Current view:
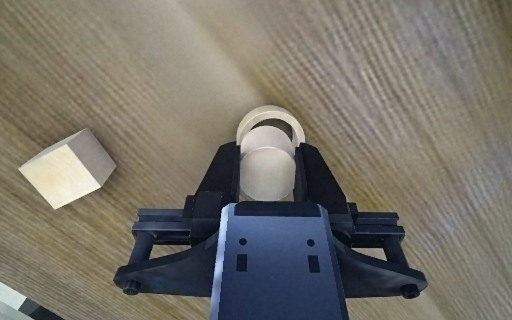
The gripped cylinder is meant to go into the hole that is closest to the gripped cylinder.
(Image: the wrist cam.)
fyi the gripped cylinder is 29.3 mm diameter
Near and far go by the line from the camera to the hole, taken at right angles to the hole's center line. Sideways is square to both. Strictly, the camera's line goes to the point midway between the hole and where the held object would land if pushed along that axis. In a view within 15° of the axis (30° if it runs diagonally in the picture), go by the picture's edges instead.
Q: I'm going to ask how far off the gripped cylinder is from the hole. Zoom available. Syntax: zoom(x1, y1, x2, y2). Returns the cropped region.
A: zoom(180, 70, 320, 210)
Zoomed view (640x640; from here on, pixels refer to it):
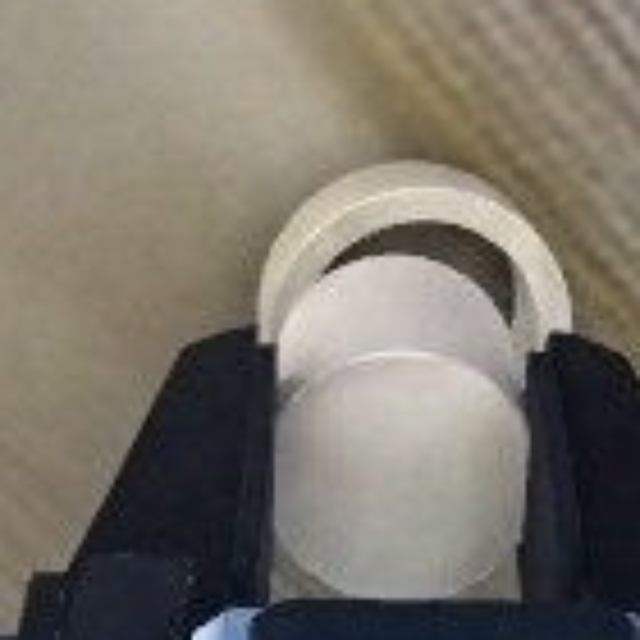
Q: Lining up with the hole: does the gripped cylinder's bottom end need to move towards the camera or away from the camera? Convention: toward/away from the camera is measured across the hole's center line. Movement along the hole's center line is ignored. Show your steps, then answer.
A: Leading end at [393, 368], hole at [419, 340]
Gap along the axis ≈ 16.5 mm
Pushed straight in, it lands at [376, 323]
Its miss has a component of 32.2 px towards the camera
Scale that way ≈ 6.96 px/mm
Offset = 32.2 / 6.96 = 4.6 mm
Answer: Away
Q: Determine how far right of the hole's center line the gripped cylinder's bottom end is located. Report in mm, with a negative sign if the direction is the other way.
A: -4.4
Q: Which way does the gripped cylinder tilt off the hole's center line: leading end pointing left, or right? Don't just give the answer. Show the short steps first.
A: Leading end at [393, 368]
30 mm back along its center line: [399, 480]
If it were straight, that would be at [433, 474]
The difference has a component of 33.7 px left
At about 9.7 px/mm, that's 33.7 / 9.7 = 3.5 mm
Its tail end leans asin(3.5 / 30) = 7° that way, so its leading end points right
Answer: Right
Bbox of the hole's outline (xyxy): [298, 221, 538, 450]
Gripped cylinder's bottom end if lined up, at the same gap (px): [440, 386]
